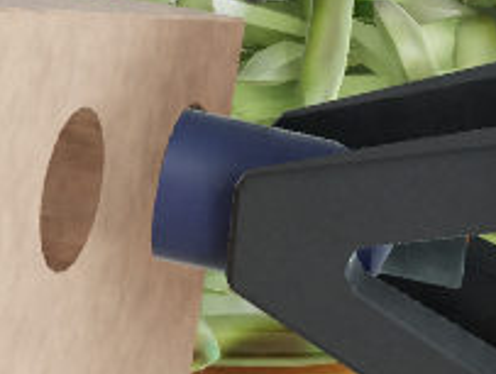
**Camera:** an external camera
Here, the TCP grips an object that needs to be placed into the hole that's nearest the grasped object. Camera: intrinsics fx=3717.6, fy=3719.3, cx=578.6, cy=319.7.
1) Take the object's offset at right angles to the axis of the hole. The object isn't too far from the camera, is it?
Yes, it is.

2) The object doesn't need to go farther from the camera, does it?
No, it doesn't.

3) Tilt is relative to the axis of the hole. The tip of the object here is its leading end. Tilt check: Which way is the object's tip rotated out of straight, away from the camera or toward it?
The tip is rotated 8.4° toward the camera.

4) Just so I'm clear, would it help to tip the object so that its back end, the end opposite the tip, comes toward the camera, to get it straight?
Yes

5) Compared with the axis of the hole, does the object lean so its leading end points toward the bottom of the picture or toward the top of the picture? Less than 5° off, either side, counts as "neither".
neither
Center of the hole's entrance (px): (72, 190)
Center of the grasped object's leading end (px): (172, 183)
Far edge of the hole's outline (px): (100, 195)
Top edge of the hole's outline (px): (88, 106)
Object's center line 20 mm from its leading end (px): (335, 218)
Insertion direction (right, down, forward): [-0.96, -0.18, 0.20]
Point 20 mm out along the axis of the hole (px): (230, 219)
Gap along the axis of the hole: 11.6 mm
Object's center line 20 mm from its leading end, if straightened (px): (331, 213)
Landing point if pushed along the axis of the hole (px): (81, 166)
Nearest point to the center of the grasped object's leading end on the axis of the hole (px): (163, 207)
